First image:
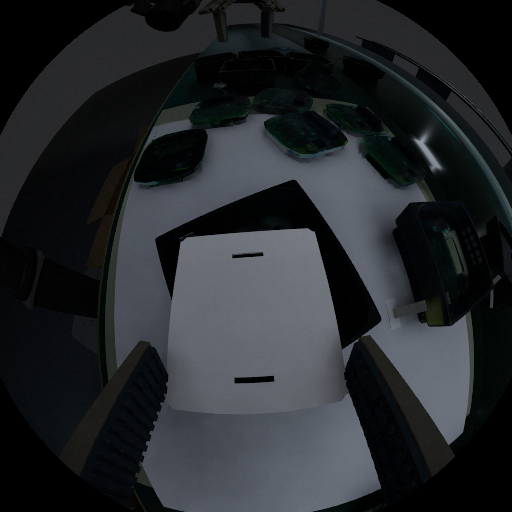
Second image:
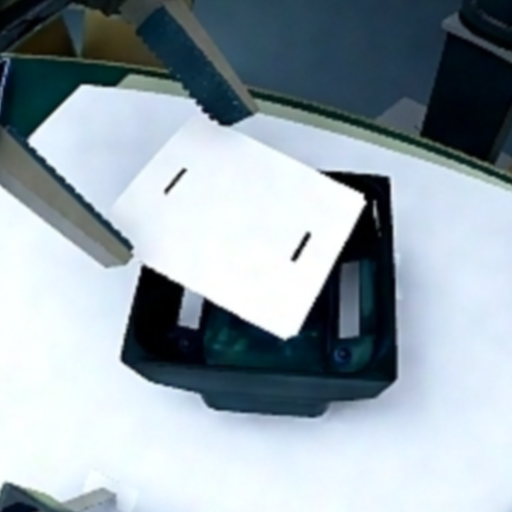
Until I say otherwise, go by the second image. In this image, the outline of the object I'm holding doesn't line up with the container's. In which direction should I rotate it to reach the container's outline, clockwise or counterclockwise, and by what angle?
Counterclockwise, 21.6°.
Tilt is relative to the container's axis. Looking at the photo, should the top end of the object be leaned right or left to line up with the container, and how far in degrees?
Left, 10.5°
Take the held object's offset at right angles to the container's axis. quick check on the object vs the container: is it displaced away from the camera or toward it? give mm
away from the camera, 14 mm
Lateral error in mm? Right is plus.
-8 mm
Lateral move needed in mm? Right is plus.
8 mm
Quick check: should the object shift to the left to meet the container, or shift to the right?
It should shift to the right.
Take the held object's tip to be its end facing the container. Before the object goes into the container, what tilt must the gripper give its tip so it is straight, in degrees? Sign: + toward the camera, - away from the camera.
+8.1°
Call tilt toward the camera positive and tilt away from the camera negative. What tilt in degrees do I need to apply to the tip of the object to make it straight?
+8.1°
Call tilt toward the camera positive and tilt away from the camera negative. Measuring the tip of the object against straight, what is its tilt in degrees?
-8.1°
